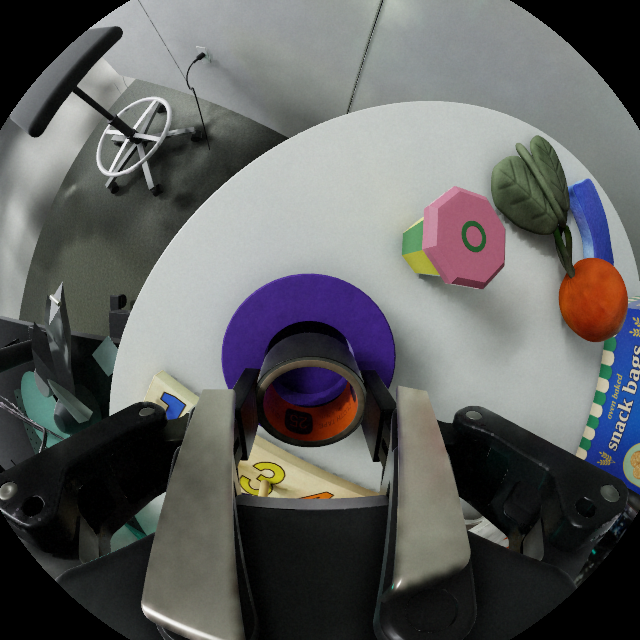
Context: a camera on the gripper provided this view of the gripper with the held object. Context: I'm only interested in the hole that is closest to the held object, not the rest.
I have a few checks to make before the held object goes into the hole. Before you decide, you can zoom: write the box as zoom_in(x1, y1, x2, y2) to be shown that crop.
zoom_in(240, 270, 410, 440)
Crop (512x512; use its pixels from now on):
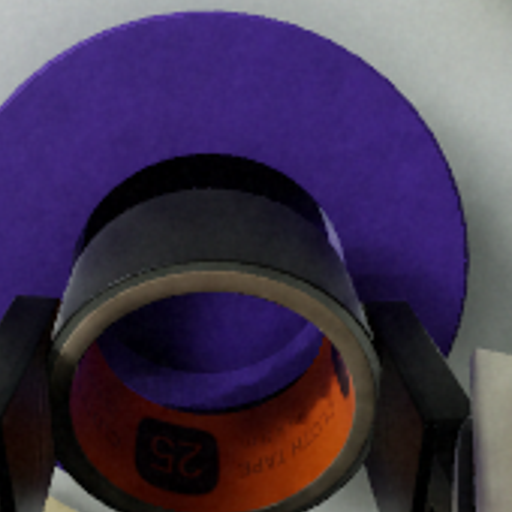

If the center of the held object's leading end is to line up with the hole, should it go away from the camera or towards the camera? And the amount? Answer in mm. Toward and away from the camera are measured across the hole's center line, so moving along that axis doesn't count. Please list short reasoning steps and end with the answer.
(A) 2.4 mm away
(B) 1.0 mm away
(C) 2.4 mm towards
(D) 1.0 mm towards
Leading end at [209, 321], hole at [208, 287]
Gap along the axis ≈ 9.9 mm
Pushed straight in, it lands at [208, 300]
Its miss has a component of 13.1 px away from the camera
Scale that way ≈ 5.47 px/mm
Offset = 13.1 / 5.47 = 2.4 mm
So: C

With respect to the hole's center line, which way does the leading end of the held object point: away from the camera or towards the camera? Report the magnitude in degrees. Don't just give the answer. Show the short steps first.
Leading end at [209, 321]
20 mm back along its center line: [209, 391]
If it were straight, that would be at [212, 373]
The difference has a component of 19.1 px away from the camera
At about 6.52 px/mm, that's 19.1 / 6.52 = 2.9 mm
Its rear end leans asin(2.9 / 20) = 8° that way, so its leading end points towards the camera
So: 8° towards
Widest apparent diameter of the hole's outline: 275 px
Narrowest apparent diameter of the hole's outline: 253 px
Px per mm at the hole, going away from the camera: 5.5
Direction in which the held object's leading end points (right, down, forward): [-0.04, -0.29, 0.96]
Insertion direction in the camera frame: [-0.06, -0.14, 0.99]
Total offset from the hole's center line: 2.4 mm
